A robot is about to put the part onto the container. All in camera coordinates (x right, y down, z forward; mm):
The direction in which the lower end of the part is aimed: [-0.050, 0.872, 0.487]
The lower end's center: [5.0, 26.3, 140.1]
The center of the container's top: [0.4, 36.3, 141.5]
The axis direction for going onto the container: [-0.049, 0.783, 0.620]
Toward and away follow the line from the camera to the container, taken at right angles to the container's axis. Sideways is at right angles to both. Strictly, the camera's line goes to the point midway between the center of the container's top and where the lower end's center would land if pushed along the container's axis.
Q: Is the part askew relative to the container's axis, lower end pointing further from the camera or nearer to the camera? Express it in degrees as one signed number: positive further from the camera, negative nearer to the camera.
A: -9
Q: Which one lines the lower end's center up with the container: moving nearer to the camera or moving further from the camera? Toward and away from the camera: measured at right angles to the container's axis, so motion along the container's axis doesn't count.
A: Nearer
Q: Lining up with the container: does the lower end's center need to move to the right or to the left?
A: Left
